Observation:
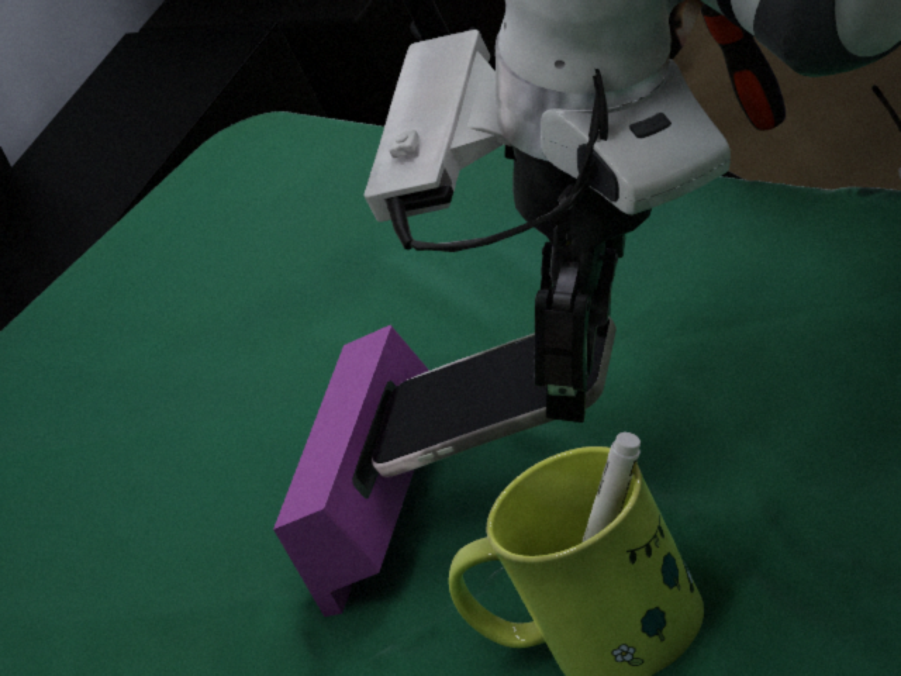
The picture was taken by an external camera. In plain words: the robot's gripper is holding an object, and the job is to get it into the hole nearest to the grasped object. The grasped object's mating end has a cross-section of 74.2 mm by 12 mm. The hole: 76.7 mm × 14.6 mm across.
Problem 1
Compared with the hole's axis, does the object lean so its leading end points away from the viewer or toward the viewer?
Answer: Toward
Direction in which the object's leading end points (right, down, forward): [-0.83, 0.30, 0.47]
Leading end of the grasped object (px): (383, 433)
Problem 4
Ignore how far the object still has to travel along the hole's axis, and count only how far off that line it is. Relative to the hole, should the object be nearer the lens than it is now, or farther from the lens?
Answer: Nearer
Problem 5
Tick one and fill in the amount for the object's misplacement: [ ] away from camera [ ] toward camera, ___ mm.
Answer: Away from camera, 2.4 mm
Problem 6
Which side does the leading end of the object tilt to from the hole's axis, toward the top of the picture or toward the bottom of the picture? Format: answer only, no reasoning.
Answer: Up
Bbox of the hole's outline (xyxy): [357, 390, 399, 488]
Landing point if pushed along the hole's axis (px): (379, 435)
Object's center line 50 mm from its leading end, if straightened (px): (452, 404)
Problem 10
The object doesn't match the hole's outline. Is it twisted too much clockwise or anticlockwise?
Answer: anticlockwise
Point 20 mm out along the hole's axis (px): (406, 427)
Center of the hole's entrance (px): (378, 439)
